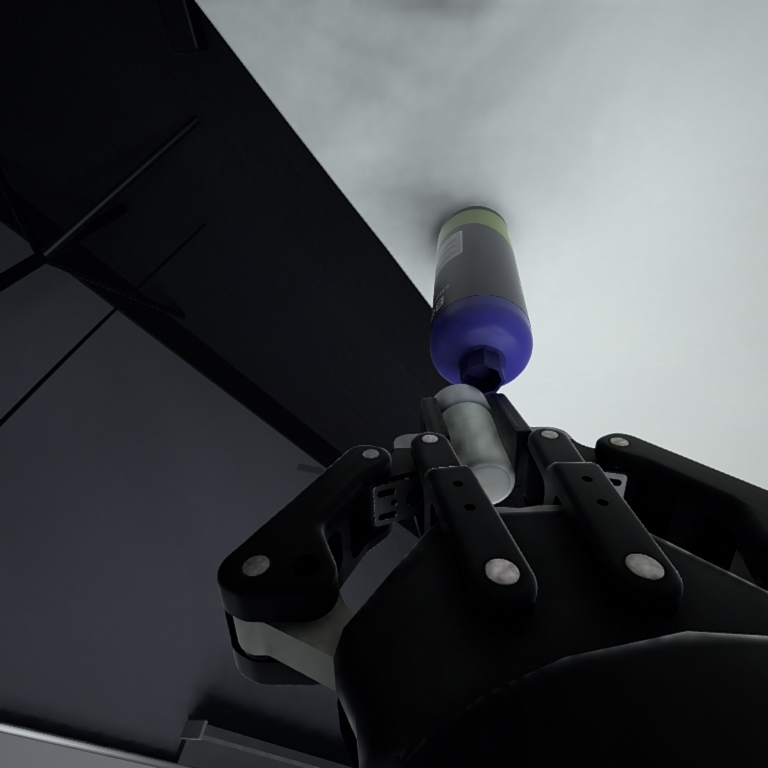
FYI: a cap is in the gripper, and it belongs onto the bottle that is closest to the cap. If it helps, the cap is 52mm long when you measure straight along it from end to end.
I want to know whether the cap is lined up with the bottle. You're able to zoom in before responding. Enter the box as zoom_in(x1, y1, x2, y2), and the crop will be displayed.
zoom_in(300, 290, 600, 590)
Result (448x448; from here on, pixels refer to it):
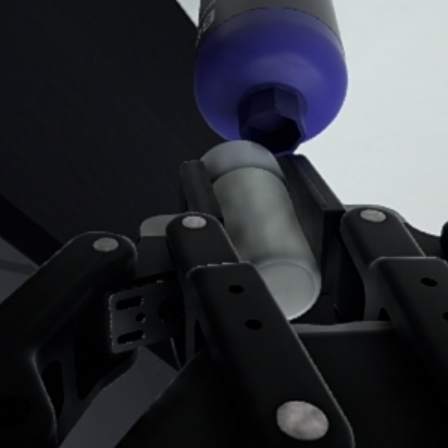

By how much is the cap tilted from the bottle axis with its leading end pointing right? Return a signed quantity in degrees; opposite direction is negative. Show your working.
Leading end at [235, 179]
50 mm back along its center line: [277, 287]
If it were straight, that would be at [235, 334]
The difference has a component of 43.8 px right
At about 4.6 px/mm, that's 43.8 / 4.6 = 9.5 mm
Its rear end leans asin(9.5 / 50) = 11° that way, so its leading end points left
So: -11

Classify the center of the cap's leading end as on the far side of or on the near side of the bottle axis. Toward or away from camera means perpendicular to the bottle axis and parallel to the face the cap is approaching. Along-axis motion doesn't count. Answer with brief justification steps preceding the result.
Leading end at [235, 179], bottle at [272, 134]
Gap along the axis ≈ 15.4 mm
Pushed straight on, it lands at [235, 143]
Its miss has a component of 7.4 px to the far side
Scale that way ≈ 2.45 px/mm
Offset = 7.4 / 2.45 = 3.0 mm
So: far side

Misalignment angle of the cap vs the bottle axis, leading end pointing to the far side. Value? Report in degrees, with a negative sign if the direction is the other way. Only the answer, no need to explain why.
17
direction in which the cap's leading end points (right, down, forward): [-0.02, -0.41, 0.91]
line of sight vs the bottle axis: 42°
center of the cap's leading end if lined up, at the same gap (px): [274, 170]
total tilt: 20°
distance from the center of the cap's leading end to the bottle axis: 11.4 mm
